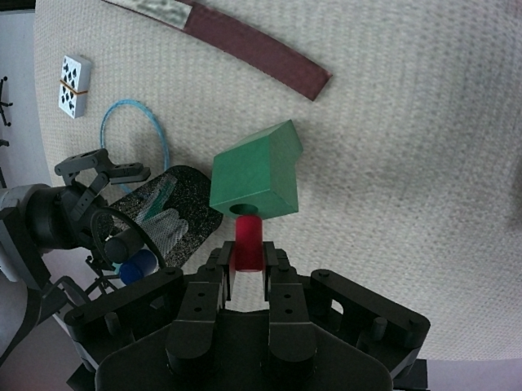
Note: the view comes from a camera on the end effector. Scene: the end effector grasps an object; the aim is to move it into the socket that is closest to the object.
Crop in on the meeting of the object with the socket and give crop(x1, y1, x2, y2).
crop(180, 180, 300, 300)
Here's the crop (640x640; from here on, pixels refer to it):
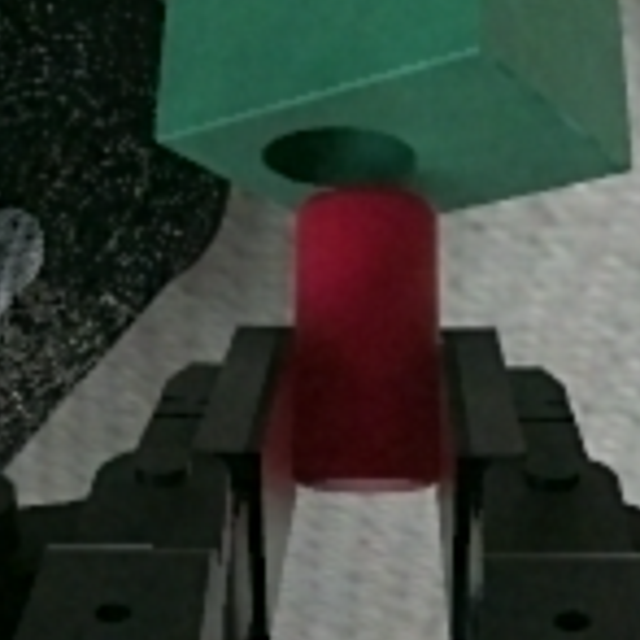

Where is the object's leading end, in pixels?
(366, 206)

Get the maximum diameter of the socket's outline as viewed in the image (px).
155 px

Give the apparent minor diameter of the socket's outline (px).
60 px

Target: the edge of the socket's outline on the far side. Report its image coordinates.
(339, 187)

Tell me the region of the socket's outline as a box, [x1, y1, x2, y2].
[261, 127, 416, 187]

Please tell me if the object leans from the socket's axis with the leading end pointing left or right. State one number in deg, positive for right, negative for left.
0

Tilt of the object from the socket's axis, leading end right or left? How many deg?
0 deg

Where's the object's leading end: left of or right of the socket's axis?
Right

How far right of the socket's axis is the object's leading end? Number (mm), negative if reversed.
3.4

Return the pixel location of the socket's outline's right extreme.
(417, 160)

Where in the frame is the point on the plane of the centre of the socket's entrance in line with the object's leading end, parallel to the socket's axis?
(367, 184)

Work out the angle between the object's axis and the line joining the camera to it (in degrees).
70 deg

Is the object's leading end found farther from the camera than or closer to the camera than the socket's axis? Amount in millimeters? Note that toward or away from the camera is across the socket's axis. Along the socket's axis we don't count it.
Farther, 8.0 mm

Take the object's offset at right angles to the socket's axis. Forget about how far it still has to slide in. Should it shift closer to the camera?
Yes

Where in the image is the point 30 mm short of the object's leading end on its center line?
(367, 446)

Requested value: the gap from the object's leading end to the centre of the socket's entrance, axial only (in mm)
3.0 mm
